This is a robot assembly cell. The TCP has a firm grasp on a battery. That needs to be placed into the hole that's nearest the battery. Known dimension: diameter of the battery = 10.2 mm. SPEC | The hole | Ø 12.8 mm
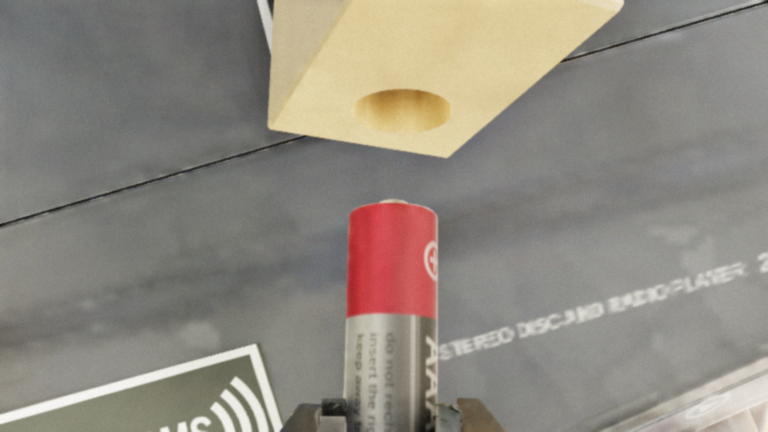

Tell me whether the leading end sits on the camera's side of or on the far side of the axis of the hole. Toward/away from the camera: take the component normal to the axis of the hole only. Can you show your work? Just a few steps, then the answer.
Leading end at (393, 203), hole at (402, 112)
Gap along the axis ≈ 13.9 mm
Pushed straight in, it lands at (393, 95)
Its miss has a component of 16.8 px towards the camera
Scale that way ≈ 3.63 px/mm
Offset = 16.8 / 3.63 = 4.6 mm
Final answer: camera's side
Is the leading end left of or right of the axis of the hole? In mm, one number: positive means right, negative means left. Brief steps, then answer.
Leading end at (393, 203), hole at (402, 112)
Gap along the axis ≈ 13.9 mm
Pushed straight in, it lands at (393, 95)
Its miss has a component of 8.6 px left
Scale that way ≈ 8.08 px/mm
Offset = 8.6 / 8.08 = 1.1 mm
Final answer: -1.1
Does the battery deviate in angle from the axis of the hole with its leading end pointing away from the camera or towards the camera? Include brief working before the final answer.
Leading end at (393, 203)
20 mm back along its center line: (390, 377)
If it were straight, that would be at (393, 375)
The difference has a component of 1.8 px away from the camera
At about 1.47 px/mm, that's 1.8 / 1.47 = 1.2 mm
Its tail end leans asin(1.2 / 20) = 3° that way, so its leading end points towards the camera
Final answer: towards
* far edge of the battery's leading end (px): (393, 214)
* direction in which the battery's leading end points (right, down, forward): [0.02, -0.96, 0.27]
